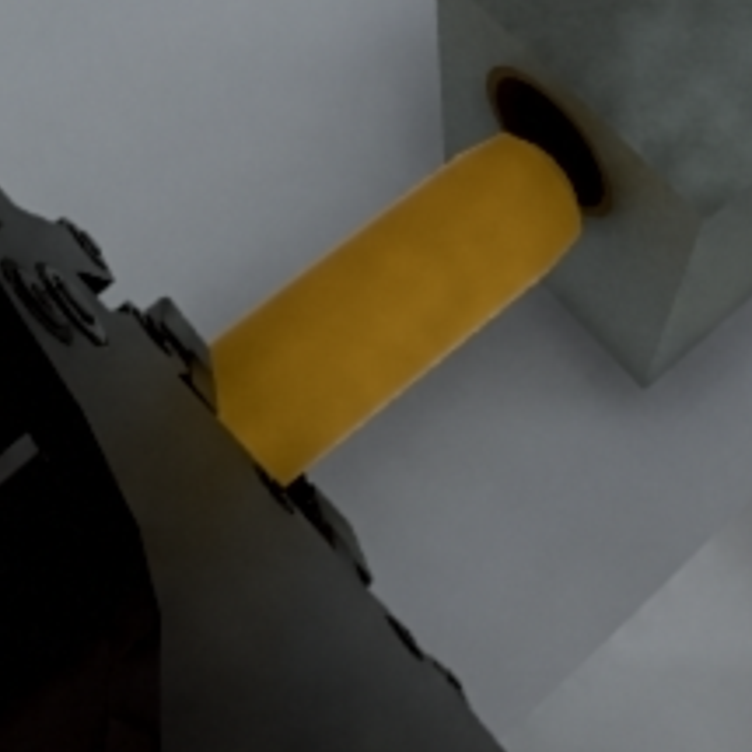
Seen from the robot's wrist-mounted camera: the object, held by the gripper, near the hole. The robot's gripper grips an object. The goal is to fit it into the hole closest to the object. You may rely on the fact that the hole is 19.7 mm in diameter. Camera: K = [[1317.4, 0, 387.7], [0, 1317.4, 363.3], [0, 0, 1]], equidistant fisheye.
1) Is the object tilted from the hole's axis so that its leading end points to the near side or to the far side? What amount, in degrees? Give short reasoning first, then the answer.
If it were straight, the object would be seen about 70° from end-on
It's seen about 70° from end-on
Its rear end leans 70 - 70 = 0°
Answer: 0 degrees
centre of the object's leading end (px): (549,176)
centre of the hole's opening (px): (548,143)
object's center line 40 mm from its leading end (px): (295,376)
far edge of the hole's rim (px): (527,160)
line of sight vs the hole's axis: 69 degrees
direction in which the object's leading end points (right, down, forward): [0.77, -0.61, 0.16]
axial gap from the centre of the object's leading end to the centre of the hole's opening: 2.5 mm
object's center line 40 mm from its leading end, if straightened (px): (297,377)
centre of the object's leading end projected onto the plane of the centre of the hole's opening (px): (564,165)
